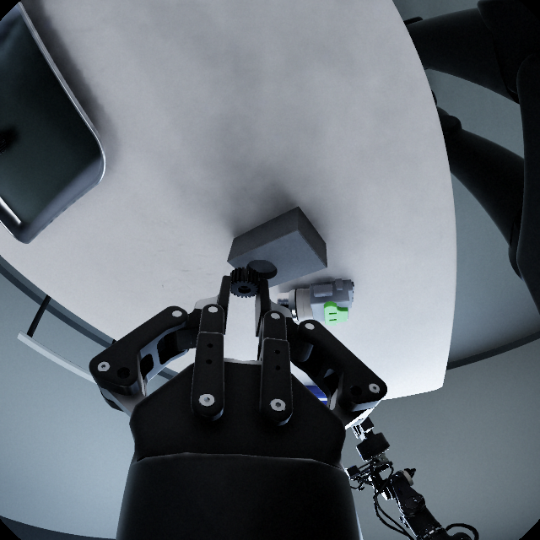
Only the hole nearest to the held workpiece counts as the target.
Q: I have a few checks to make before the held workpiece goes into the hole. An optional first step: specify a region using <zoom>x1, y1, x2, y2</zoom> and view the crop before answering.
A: <zoom>190, 230, 290, 330</zoom>
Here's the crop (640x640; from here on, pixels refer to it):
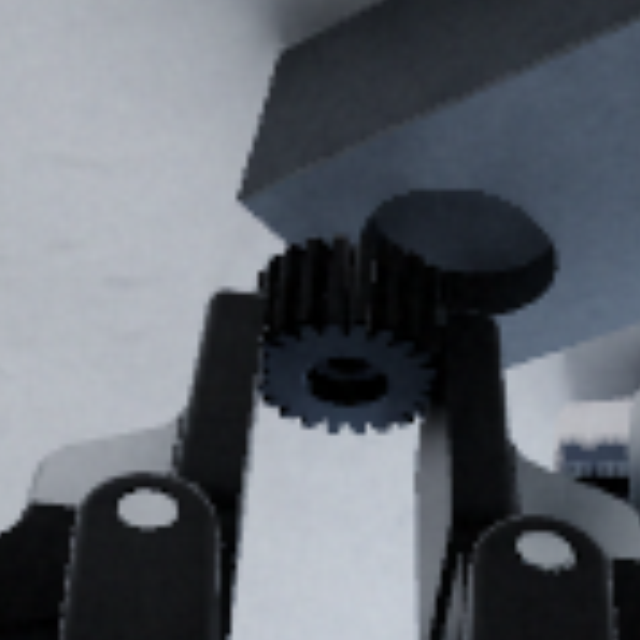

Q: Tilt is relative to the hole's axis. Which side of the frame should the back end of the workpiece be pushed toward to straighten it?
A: Left

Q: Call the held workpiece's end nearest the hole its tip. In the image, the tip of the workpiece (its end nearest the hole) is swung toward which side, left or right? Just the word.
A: left

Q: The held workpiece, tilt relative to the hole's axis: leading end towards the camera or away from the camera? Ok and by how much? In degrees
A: 0.0°

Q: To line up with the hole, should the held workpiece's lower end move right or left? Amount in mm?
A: Right, 10.9 mm

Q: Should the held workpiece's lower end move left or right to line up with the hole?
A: Right

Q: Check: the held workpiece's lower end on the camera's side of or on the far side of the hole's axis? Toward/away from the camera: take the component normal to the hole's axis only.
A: Camera's side

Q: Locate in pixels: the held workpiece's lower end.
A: [352, 293]

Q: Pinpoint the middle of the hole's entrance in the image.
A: [457, 256]

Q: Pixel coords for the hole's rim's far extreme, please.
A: [444, 315]

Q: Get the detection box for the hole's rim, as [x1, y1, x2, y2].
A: [359, 188, 556, 318]

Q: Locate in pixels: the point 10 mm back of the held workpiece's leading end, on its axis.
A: [346, 368]

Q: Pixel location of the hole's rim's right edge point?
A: [556, 274]

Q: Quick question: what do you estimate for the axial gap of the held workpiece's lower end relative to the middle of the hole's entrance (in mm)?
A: 10.4 mm
